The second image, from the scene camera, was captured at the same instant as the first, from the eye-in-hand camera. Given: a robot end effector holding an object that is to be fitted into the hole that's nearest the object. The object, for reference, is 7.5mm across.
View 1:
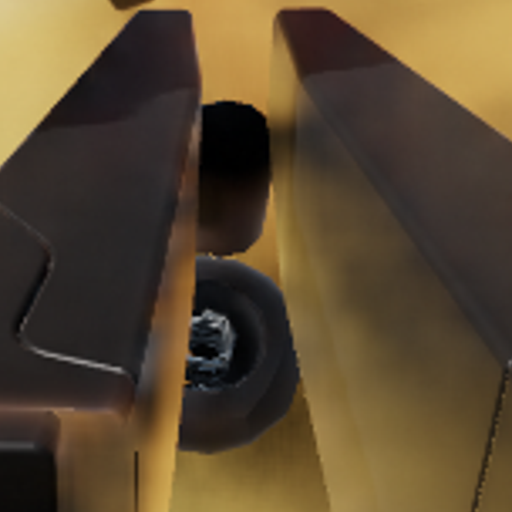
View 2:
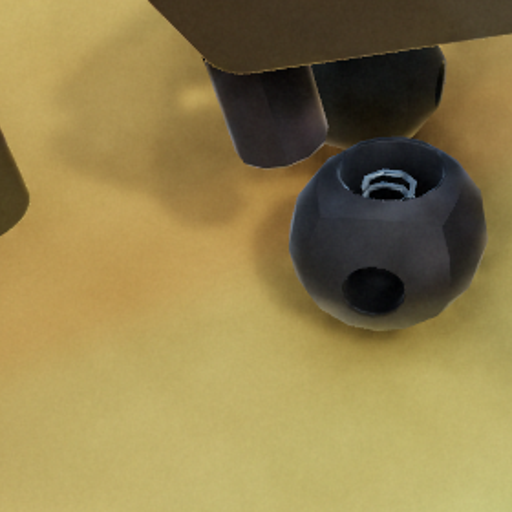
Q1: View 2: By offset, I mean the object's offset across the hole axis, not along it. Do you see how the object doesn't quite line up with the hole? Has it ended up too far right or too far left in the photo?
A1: It's ended up too far left.
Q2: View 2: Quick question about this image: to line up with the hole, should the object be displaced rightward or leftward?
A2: It should be displaced rightward.
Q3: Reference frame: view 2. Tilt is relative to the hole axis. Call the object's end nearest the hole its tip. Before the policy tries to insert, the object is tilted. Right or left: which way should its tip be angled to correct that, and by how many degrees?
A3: Left, 13 degrees
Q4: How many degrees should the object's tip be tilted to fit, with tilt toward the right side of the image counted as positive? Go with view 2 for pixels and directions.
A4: -13°
